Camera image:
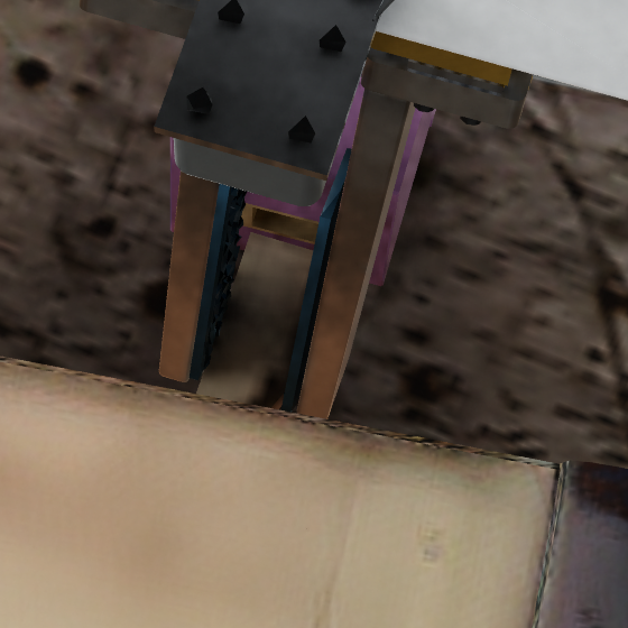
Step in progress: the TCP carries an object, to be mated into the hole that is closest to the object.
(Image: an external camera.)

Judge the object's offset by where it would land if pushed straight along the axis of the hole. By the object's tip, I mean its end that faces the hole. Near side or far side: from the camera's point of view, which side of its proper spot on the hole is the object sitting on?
Far side
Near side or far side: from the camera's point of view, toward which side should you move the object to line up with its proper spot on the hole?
Near side
